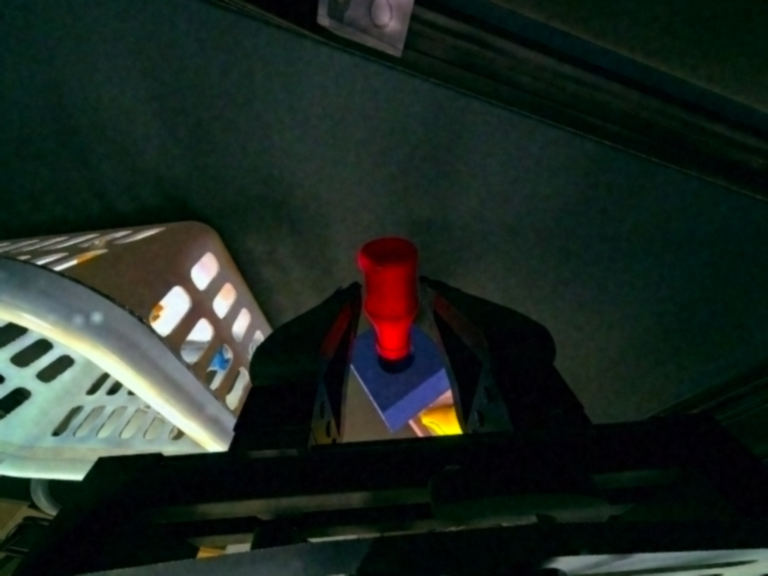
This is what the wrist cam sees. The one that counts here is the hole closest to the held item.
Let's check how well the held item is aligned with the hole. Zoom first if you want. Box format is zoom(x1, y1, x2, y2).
zoom(290, 220, 470, 400)
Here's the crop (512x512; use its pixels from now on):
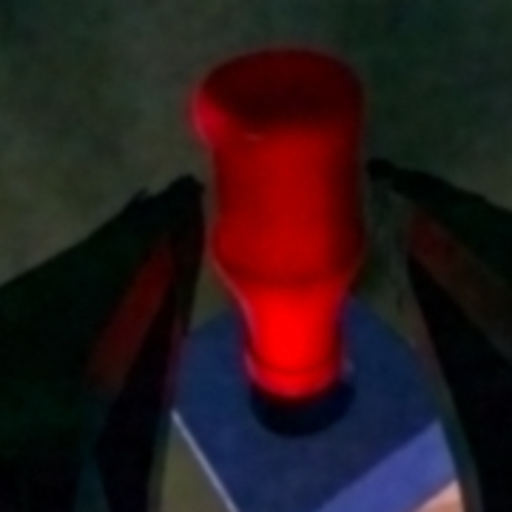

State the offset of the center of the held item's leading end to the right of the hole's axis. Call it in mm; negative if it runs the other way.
0.7

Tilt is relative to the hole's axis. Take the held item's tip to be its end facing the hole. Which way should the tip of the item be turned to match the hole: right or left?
Right

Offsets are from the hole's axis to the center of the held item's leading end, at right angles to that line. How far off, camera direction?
1.8 mm too close to the camera.

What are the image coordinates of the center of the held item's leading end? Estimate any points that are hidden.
[294, 360]

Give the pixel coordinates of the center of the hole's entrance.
[302, 388]

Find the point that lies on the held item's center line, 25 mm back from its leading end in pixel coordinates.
[290, 284]

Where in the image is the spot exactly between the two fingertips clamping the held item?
[284, 183]

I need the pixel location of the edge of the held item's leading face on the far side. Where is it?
[282, 326]

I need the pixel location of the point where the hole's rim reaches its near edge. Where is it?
[318, 432]

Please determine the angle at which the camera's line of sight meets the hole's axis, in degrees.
40

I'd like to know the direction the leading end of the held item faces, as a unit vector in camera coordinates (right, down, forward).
[0.06, 0.80, 0.60]

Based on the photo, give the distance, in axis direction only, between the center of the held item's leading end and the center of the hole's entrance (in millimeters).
12.7

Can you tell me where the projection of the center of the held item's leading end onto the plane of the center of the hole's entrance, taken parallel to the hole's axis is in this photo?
[306, 392]

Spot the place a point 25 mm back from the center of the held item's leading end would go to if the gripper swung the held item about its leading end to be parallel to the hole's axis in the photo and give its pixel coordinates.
[268, 288]
